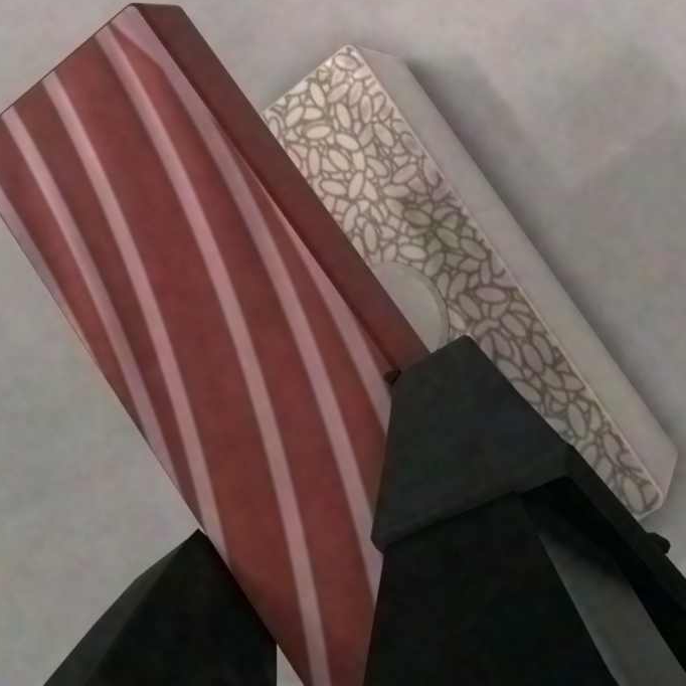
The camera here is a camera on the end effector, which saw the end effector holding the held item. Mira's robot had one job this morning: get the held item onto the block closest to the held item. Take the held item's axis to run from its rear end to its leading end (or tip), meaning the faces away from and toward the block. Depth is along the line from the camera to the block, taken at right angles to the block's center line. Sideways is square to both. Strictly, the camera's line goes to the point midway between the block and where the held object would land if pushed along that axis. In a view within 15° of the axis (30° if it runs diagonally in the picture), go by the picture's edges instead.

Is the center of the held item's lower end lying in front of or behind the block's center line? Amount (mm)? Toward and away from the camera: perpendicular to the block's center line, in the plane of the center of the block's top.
In front, 5.0 mm

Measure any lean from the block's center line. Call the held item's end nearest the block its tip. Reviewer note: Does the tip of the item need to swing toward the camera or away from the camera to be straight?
The tip needs to swing 2° toward the camera.

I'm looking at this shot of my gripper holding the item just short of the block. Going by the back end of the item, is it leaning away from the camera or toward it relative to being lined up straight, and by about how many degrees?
Toward the camera, 2°

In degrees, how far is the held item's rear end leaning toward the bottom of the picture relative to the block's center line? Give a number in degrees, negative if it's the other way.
9
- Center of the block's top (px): (389, 322)
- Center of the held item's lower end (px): (306, 378)
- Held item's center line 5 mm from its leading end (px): (288, 397)

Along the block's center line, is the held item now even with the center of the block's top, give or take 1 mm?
No
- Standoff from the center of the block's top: 37.4 mm
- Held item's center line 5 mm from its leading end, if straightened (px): (283, 389)
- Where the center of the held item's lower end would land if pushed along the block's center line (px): (427, 321)
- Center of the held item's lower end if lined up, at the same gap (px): (258, 378)
